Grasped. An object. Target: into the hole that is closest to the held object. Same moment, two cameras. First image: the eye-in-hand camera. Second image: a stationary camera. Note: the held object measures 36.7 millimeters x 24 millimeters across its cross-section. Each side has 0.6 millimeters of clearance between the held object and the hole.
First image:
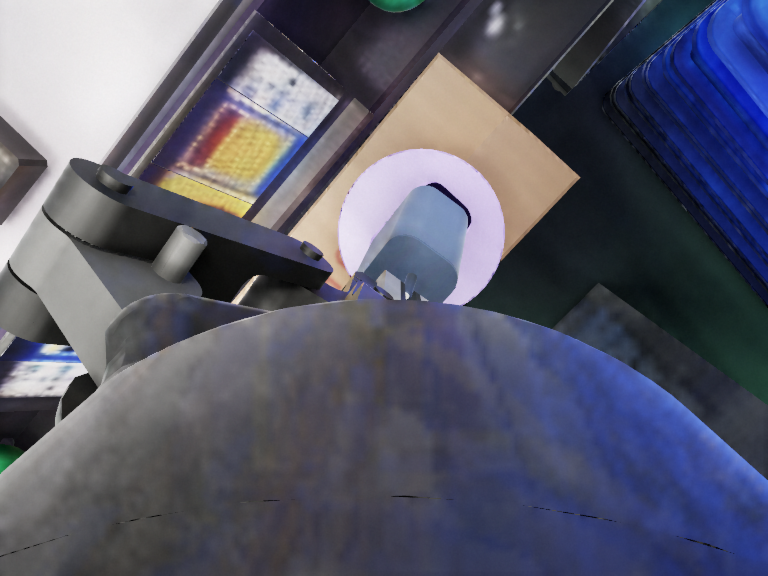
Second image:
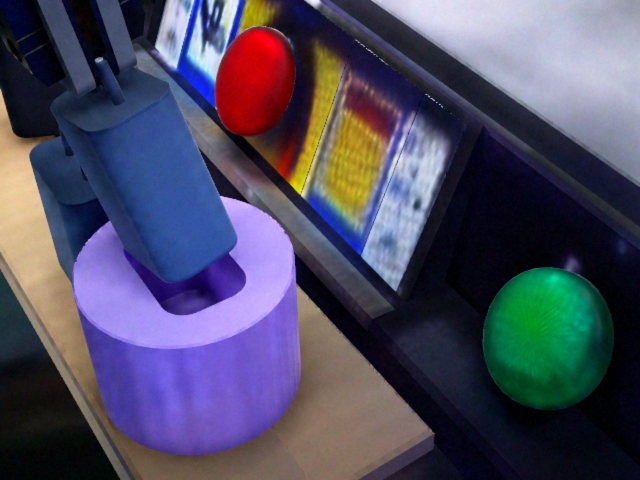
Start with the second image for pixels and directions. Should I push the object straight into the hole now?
No. Tilt the object's tail end 15 degrees right and 11 degrees to the near side, pivoting on its leading end. Twist it 4 degrees clockwise, as seen from its tail end. Then push it straight in.

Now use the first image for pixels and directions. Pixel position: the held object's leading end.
(418, 234)

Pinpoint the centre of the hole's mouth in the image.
(419, 234)

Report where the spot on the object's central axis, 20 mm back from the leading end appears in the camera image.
(410, 257)

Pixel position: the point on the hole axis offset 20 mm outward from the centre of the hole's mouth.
(414, 238)

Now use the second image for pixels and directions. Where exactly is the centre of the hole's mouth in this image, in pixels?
(183, 263)

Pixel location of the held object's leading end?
(181, 244)

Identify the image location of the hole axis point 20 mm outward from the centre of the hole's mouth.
(175, 209)

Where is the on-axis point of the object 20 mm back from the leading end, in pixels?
(152, 186)

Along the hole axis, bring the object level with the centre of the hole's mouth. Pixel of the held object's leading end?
(184, 264)

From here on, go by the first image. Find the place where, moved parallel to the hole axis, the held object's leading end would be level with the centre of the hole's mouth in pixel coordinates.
(420, 233)
